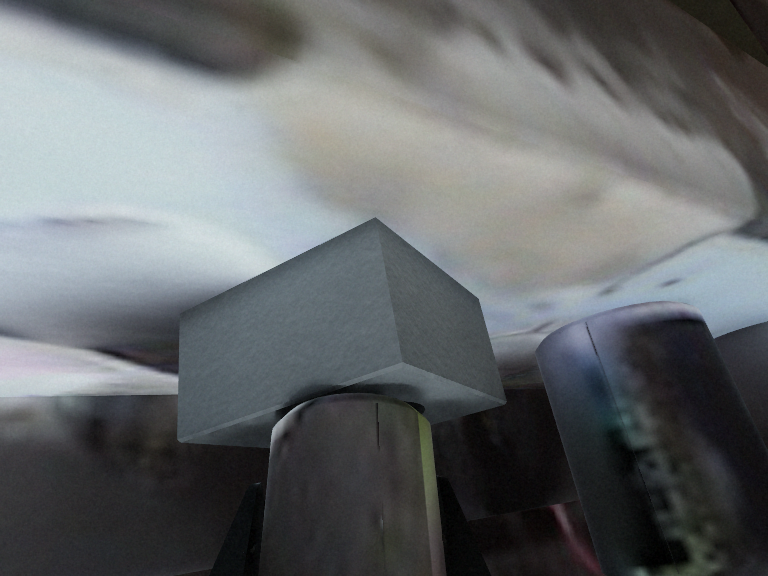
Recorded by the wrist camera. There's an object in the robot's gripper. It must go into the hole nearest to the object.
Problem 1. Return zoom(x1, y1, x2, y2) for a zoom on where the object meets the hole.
zoom(80, 156, 500, 576)
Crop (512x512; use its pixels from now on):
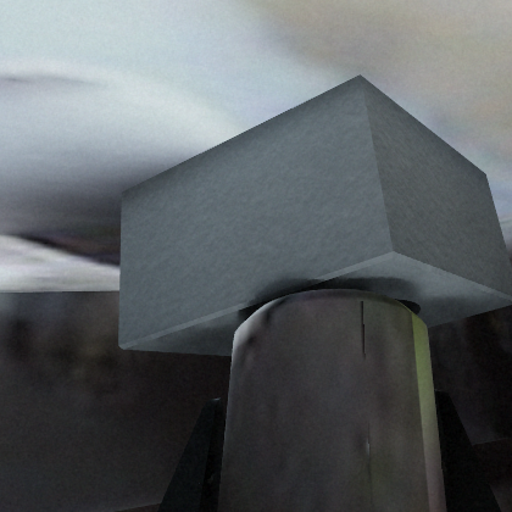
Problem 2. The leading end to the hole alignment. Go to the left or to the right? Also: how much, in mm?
Left, 0.5 mm
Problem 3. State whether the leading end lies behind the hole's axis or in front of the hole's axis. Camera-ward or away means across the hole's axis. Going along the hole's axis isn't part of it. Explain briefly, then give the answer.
Leading end at (331, 322), hole at (328, 326)
Gap along the axis ≈ 2.9 mm
Pushed straight in, it lands at (328, 301)
Its miss has a component of 24.3 px toward the viewer
Scale that way ≈ 1.47 px/mm
Offset = 24.3 / 1.47 = 16.5 mm
Answer: In front
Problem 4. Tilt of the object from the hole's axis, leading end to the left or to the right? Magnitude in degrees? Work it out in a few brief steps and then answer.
Leading end at (331, 322)
20 mm back along its center line: (331, 485)
If it were straight, that would be at (352, 484)
The difference has a component of 21.2 px to the left
At about 8.37 px/mm, that's 21.2 / 8.37 = 2.5 mm
Its rear end leans asin(2.5 / 20) = 7° that way, so its leading end points to the right
Answer: Right, 7 deg
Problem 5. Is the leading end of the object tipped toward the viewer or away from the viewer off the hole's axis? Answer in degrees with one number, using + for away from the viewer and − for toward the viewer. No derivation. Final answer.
+10
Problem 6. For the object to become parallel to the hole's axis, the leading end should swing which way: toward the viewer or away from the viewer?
Toward
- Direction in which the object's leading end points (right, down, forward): [-0.04, -0.80, 0.60]
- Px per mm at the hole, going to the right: 6.1
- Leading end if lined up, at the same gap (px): (330, 344)
